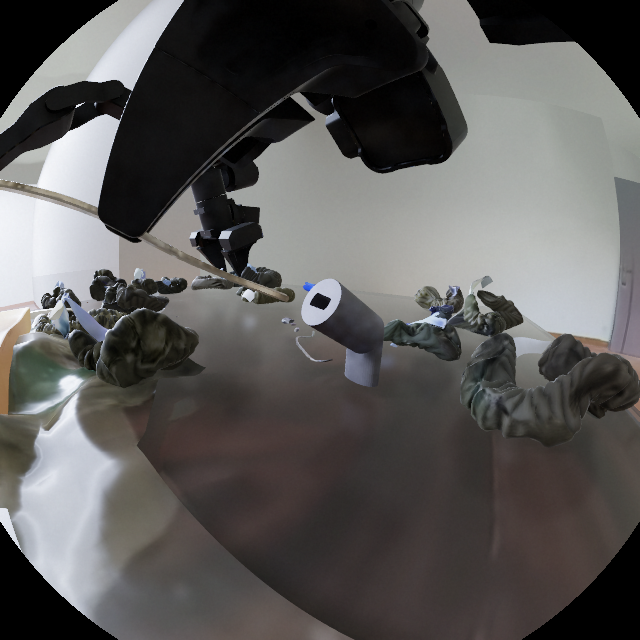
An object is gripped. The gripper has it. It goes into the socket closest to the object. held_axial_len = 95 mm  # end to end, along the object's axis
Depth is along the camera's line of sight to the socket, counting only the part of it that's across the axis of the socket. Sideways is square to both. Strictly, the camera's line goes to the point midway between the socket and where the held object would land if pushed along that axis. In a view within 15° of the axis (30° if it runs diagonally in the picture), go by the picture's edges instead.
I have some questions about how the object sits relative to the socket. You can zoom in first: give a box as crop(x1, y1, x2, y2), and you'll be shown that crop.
crop(210, 170, 390, 350)
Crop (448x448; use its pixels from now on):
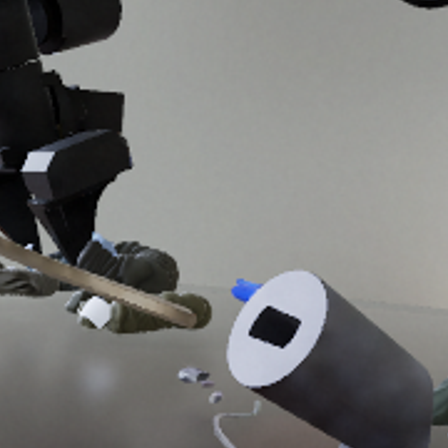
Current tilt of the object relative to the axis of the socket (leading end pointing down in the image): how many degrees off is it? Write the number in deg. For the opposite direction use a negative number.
-8.4
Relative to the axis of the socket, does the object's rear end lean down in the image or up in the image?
Down
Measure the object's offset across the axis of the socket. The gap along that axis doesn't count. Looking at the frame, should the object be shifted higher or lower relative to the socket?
Higher
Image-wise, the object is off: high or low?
Low
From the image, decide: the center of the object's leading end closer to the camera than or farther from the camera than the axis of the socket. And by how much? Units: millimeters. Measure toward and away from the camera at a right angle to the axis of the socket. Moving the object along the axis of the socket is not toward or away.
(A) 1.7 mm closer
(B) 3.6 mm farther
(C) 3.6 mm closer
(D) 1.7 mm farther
C
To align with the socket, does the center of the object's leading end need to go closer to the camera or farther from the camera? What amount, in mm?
3.6 mm farther
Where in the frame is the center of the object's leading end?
[195, 320]
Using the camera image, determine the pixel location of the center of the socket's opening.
[274, 326]
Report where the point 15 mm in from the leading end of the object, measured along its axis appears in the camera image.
[79, 272]
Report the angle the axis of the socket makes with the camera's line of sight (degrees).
52.7
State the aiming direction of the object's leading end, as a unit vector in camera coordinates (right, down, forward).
[0.72, 0.28, 0.64]
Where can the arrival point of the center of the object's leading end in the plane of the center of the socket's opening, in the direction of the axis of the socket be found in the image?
[268, 367]
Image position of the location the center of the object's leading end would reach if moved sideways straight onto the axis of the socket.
[204, 278]
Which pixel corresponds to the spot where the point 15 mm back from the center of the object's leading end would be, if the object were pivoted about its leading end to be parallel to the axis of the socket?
[89, 253]
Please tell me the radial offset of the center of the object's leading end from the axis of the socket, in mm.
5.9
